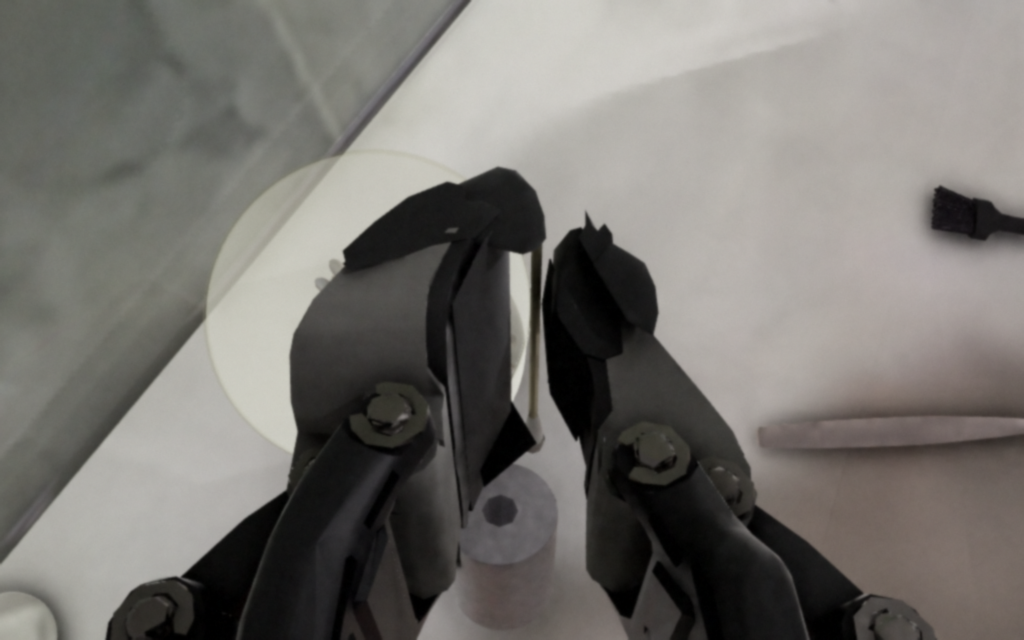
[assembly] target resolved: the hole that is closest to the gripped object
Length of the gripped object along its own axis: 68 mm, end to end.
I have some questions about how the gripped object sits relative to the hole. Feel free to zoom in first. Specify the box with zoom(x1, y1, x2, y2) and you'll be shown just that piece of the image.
zoom(420, 340, 620, 540)
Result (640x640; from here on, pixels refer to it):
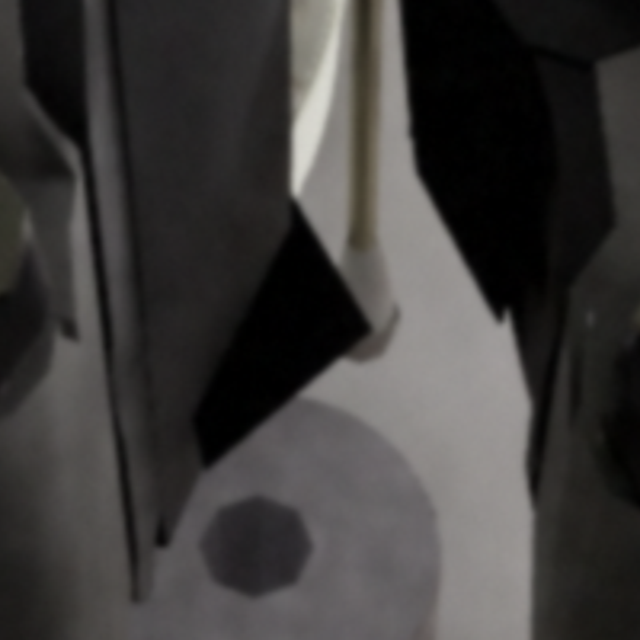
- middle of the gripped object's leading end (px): (360, 349)
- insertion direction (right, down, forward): [0.01, 0.71, 0.71]
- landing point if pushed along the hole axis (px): (358, 436)
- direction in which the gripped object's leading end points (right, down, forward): [0.01, 0.72, 0.70]
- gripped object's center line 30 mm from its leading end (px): (366, 78)
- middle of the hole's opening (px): (256, 545)
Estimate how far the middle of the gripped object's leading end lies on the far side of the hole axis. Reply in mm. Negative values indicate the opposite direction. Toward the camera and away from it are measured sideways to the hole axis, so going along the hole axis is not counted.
9.5
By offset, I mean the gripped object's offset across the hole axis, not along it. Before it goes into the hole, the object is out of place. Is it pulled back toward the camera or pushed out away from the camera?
Pushed out
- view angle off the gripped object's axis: 36°
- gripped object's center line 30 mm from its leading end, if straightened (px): (365, 83)
